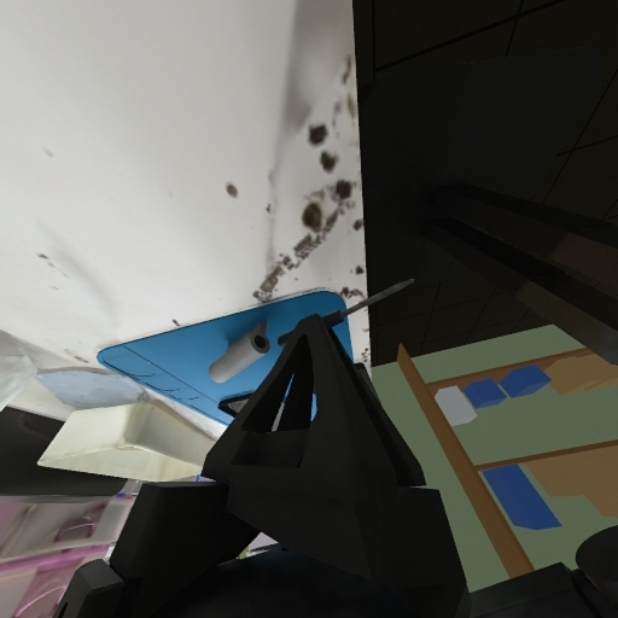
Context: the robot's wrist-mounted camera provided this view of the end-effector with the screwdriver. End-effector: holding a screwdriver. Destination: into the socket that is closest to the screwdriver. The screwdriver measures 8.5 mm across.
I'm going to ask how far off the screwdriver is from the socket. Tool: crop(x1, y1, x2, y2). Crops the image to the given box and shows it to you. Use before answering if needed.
crop(190, 280, 320, 410)
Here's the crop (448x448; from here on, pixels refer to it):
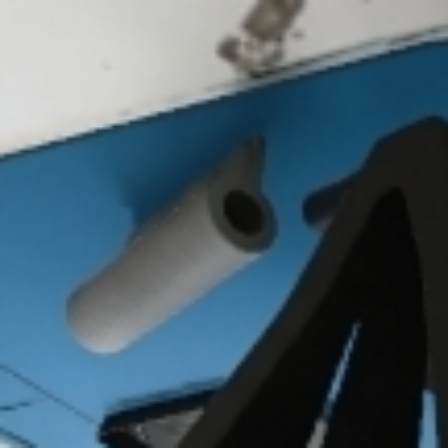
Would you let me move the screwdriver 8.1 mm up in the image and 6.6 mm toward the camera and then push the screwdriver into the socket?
Not yet. Tilt the screwdriver's tail end 8.0° up in the image and 4.8° away from the camera, pivoting on its leading end. Then make that move, and slide it straight in.
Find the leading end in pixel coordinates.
(314, 214)
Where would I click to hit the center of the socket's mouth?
(243, 212)
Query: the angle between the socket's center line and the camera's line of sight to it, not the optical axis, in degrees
50.1
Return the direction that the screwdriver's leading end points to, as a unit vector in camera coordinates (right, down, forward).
[-0.79, 0.40, 0.46]
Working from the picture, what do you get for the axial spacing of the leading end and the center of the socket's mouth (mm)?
8.3
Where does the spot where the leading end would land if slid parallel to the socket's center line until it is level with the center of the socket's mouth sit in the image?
(285, 233)
